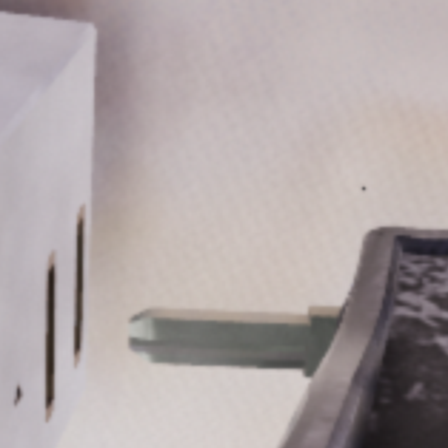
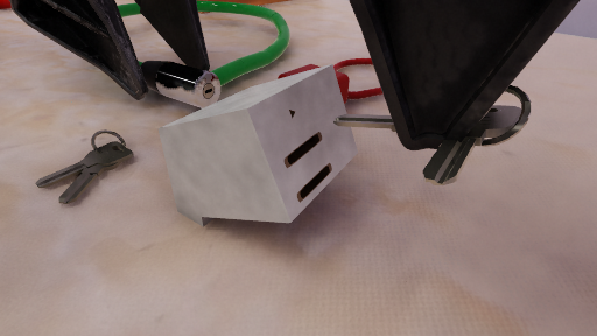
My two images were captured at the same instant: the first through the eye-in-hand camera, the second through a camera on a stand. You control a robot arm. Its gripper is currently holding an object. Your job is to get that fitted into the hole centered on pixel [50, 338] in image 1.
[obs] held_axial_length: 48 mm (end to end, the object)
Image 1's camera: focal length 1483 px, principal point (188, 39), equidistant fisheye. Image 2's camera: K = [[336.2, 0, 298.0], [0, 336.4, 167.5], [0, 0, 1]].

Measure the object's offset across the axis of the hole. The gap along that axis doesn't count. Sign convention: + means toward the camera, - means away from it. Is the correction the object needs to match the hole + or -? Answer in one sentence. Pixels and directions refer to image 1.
The correction is -.
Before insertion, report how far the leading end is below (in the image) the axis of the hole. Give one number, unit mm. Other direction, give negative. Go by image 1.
-1.9
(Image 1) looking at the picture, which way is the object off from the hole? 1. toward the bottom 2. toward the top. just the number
2
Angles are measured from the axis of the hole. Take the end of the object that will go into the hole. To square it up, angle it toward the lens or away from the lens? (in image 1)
Away from the lens
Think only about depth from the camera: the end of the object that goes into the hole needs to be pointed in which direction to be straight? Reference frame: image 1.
Away from the camera
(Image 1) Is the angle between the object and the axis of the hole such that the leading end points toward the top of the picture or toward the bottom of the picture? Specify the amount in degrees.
6° down
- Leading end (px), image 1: (129, 334)
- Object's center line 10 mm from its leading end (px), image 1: (226, 338)
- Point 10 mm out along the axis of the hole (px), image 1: (139, 353)
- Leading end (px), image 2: (335, 120)
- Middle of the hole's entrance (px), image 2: (304, 148)
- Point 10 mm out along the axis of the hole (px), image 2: (331, 145)
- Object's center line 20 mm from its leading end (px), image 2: (403, 123)
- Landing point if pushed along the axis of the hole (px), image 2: (308, 124)
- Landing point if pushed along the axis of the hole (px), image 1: (35, 318)
